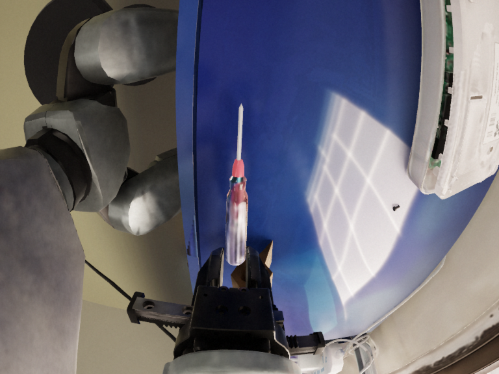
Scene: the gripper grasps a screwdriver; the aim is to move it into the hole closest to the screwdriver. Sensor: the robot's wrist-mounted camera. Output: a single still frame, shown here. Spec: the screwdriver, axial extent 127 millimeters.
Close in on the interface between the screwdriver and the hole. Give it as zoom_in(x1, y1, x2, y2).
zoom_in(180, 190, 310, 320)
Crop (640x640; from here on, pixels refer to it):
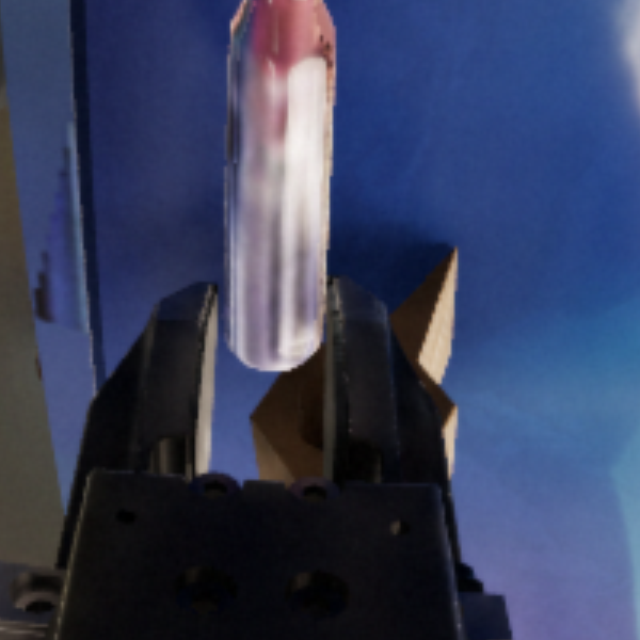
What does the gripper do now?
Swing the screwdriver's back end 5.4° left and 11.5° to the near side, pivoting on its leading end. Shift the screwdriver 13.4 mm right and 4.8 mm to the near side. Then guide it straight in.
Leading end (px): [272, 350]
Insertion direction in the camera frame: [0.03, 0.82, 0.57]
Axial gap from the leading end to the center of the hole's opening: 13.4 mm
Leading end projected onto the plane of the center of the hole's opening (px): [277, 394]
